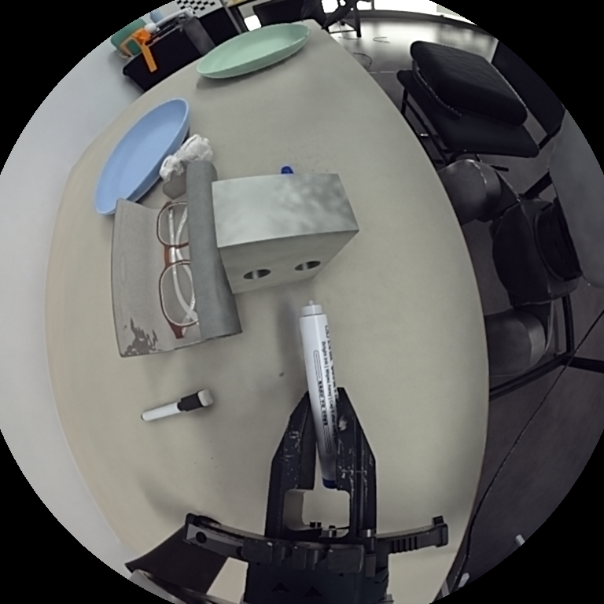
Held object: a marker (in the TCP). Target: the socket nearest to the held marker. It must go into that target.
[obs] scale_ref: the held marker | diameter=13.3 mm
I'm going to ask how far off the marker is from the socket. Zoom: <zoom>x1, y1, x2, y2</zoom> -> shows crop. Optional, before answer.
<zoom>210, 230, 410, 430</zoom>
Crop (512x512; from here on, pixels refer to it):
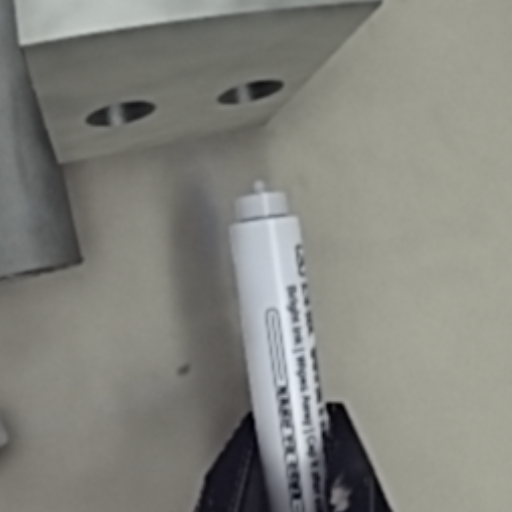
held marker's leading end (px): x=257, y=180
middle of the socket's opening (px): x=250, y=92
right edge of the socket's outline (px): x=284, y=84
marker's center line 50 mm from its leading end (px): x=291, y=432
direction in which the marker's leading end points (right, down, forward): [-0.13, -0.98, 0.15]
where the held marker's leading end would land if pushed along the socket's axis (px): x=234, y=86
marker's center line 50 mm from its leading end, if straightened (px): x=317, y=426
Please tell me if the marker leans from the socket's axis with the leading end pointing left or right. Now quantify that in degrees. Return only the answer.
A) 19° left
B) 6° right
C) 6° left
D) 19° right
B
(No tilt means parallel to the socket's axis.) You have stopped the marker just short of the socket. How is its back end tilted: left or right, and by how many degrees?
Left, 6°
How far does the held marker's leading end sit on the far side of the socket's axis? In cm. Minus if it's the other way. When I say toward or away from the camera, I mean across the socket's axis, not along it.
-0.7
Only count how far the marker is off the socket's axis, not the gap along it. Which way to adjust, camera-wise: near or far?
Far.
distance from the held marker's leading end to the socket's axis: 0.8 cm
